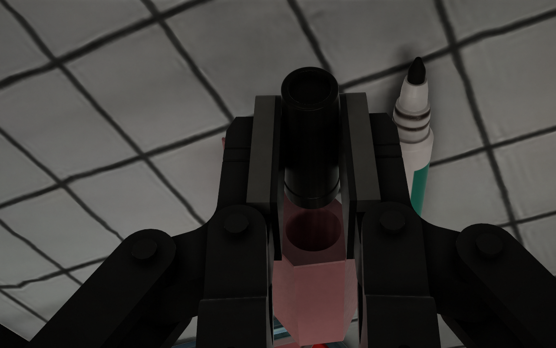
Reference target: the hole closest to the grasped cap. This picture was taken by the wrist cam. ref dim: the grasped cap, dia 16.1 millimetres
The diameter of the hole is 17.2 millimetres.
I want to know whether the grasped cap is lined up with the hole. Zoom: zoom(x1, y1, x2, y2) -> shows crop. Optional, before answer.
zoom(120, 0, 420, 300)
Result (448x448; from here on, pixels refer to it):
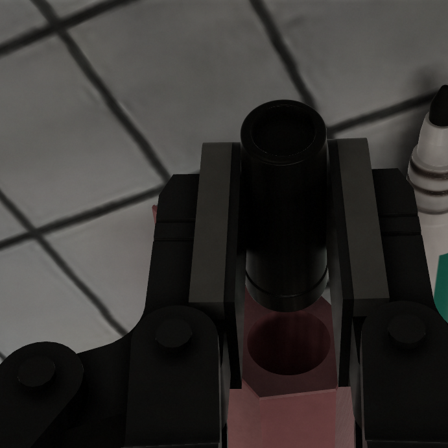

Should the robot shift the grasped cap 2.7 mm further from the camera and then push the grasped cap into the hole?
No. That move goes the wrong way. Tilt the grasped cap's back end 9.5° further from the camera, pivoting on its leading end. Shift the grasped cap 2.7 mm nearer to the camera. Then guide it straight in.

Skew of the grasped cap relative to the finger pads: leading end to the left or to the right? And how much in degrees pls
0.1° right

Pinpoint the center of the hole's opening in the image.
[288, 341]

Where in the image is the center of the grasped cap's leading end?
[285, 278]

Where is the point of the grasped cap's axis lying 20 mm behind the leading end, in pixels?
[284, 218]

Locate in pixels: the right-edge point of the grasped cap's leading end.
[327, 276]

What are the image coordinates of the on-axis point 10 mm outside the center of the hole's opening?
[287, 310]

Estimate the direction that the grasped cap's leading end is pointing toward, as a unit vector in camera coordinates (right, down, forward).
[0.05, 0.55, 0.83]

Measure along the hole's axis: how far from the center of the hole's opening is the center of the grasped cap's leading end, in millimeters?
16.5 mm

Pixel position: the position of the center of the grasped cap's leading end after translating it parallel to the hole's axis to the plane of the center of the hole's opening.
[287, 330]
